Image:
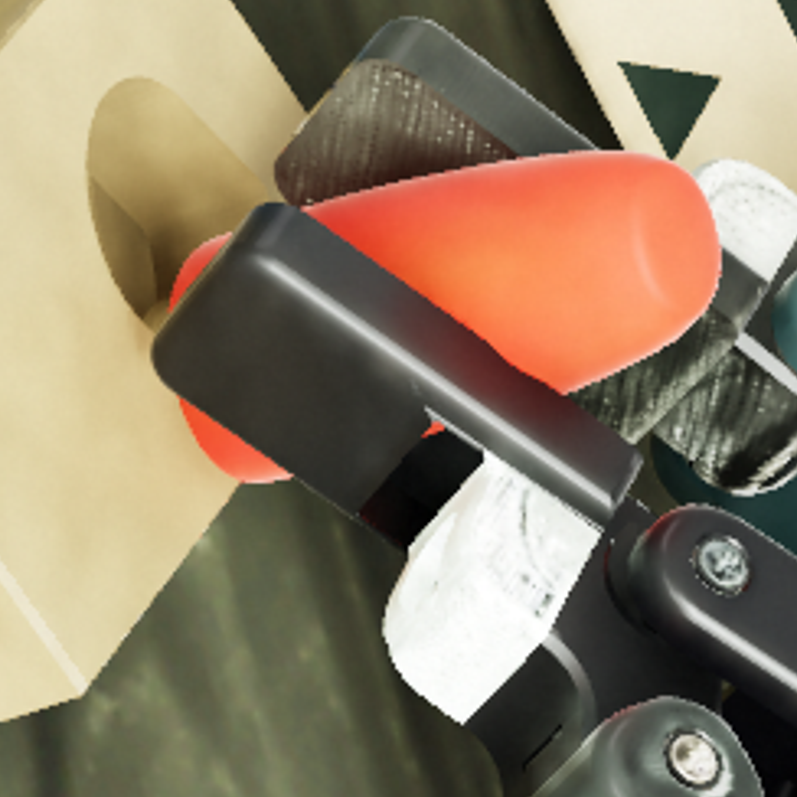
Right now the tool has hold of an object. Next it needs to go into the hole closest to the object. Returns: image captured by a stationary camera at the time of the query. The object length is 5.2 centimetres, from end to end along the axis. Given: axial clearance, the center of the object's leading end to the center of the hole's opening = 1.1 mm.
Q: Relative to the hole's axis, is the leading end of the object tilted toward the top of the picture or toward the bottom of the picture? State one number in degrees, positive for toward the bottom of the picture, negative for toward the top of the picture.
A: -2

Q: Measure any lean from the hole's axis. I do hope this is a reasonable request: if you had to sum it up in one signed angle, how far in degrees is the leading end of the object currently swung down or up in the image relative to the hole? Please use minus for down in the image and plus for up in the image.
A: +2°

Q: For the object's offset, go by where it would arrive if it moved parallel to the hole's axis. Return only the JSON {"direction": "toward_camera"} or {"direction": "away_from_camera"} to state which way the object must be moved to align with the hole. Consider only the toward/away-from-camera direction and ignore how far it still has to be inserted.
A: {"direction": "toward_camera"}

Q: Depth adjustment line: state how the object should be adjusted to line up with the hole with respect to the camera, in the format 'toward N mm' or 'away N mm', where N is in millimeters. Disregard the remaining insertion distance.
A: toward 1.1 mm

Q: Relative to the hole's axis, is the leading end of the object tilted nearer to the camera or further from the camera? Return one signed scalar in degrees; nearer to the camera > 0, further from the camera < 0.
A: -5

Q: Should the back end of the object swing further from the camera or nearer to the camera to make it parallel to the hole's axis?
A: further
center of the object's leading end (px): (252, 361)
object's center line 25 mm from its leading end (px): (462, 302)
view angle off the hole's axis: 50°
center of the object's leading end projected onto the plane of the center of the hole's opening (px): (242, 365)
